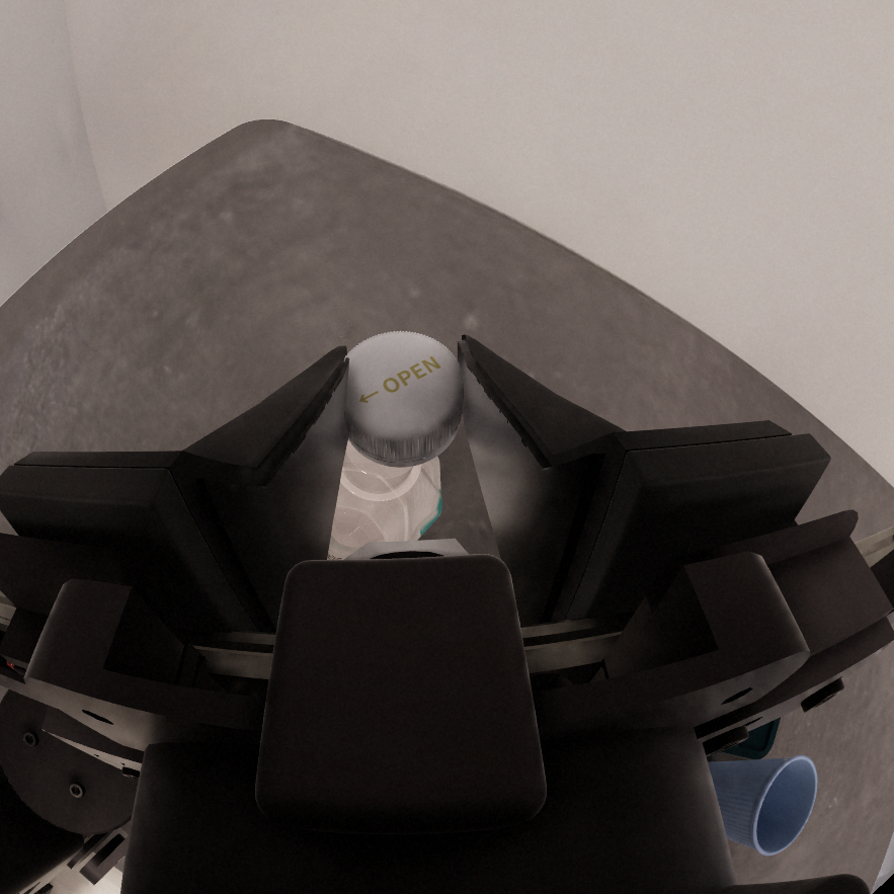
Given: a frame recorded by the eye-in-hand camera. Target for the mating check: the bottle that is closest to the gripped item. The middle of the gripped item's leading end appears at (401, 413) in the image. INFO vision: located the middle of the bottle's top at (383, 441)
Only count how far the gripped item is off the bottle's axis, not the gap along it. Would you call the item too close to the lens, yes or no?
Yes
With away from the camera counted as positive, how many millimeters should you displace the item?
5 mm
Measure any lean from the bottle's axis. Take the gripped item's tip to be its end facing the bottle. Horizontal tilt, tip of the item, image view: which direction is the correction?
Left
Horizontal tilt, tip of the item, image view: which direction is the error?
Right
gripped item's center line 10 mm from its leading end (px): (399, 392)
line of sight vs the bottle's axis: 25 deg
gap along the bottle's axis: 31 mm
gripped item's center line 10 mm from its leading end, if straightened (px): (408, 393)
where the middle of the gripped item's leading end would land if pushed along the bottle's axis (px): (383, 458)
